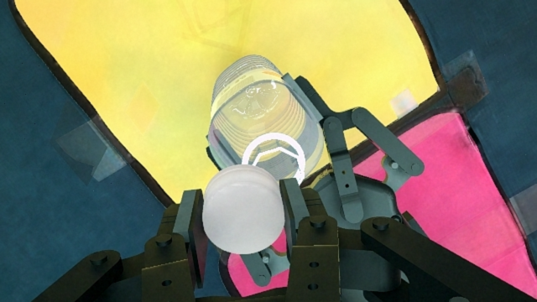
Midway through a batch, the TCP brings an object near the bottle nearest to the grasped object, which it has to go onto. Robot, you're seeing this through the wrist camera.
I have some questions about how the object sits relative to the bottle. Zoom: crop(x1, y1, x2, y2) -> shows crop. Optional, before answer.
crop(60, 52, 310, 302)
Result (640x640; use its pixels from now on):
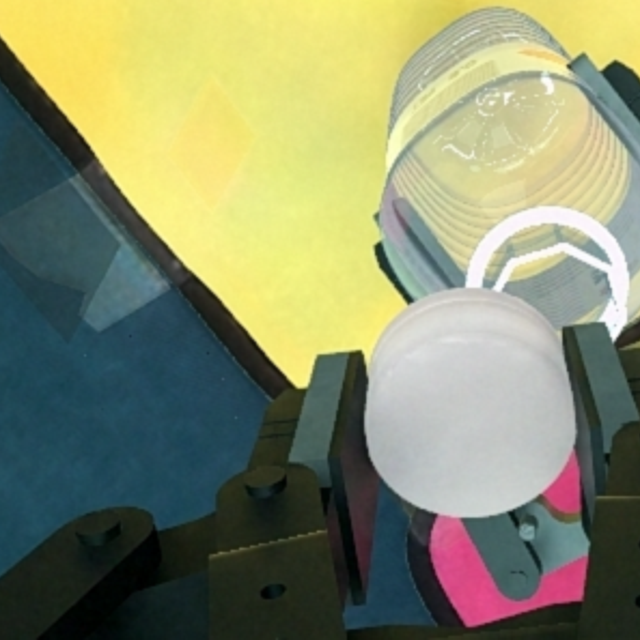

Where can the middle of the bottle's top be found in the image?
(555, 313)

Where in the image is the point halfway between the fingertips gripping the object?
(470, 411)

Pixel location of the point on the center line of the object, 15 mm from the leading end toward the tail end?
(471, 425)

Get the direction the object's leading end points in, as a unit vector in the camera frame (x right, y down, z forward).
[-0.07, -0.39, 0.92]

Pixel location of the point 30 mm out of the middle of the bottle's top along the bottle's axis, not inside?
(577, 378)

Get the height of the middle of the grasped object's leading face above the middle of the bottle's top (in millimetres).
26.5 mm

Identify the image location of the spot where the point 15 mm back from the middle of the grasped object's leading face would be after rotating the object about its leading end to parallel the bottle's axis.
(473, 417)

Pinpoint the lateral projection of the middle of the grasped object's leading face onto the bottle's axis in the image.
(574, 369)

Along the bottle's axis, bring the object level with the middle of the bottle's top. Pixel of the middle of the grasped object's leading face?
(462, 319)

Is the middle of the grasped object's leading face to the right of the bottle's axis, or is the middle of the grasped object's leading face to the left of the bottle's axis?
left

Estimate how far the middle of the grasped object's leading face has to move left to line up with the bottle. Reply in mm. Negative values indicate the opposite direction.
-16.9

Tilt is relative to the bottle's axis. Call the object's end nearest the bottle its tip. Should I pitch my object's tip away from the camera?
Yes.
